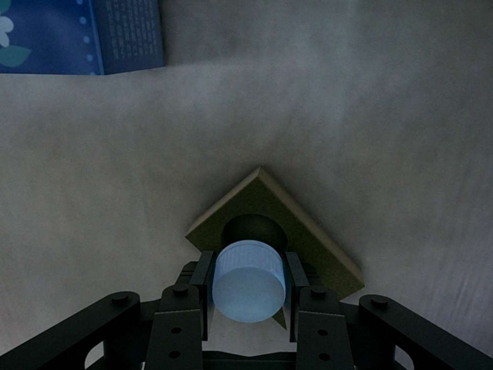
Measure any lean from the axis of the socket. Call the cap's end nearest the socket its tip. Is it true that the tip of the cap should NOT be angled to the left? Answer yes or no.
yes

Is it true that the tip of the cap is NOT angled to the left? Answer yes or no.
no

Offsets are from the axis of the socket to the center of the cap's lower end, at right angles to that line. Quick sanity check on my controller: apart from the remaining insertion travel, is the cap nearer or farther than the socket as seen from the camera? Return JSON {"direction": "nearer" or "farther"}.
{"direction": "farther"}
